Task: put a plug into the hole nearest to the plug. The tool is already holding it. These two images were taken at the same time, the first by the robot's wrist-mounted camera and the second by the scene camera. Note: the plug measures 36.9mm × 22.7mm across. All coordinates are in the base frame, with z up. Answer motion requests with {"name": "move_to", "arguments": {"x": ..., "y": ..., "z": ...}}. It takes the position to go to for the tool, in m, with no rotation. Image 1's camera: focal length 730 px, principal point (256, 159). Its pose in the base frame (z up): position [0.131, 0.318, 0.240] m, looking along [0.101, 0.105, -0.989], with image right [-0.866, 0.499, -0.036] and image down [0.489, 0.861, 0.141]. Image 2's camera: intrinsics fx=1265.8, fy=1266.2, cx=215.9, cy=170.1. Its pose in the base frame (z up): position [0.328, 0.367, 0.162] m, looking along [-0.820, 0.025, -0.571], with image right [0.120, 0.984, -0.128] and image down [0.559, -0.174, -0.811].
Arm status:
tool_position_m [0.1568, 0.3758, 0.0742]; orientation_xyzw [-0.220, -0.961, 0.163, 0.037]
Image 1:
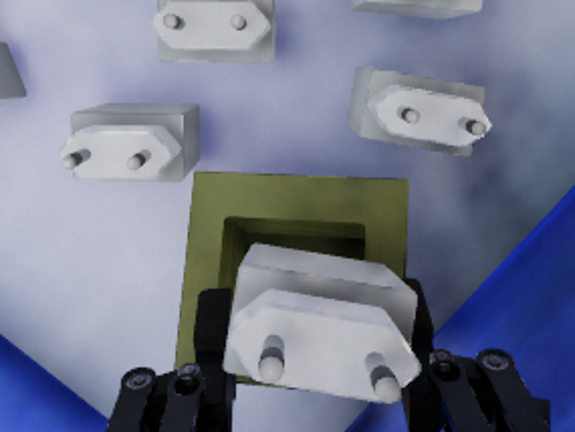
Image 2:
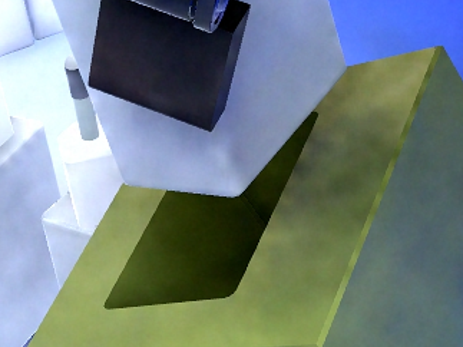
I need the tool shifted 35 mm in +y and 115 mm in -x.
{"name": "move_to", "arguments": {"x": 0.0418, "y": 0.4108, "z": 0.0742}}
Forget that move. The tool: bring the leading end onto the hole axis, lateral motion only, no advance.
{"name": "move_to", "arguments": {"x": 0.1594, "y": 0.3658, "z": 0.0700}}
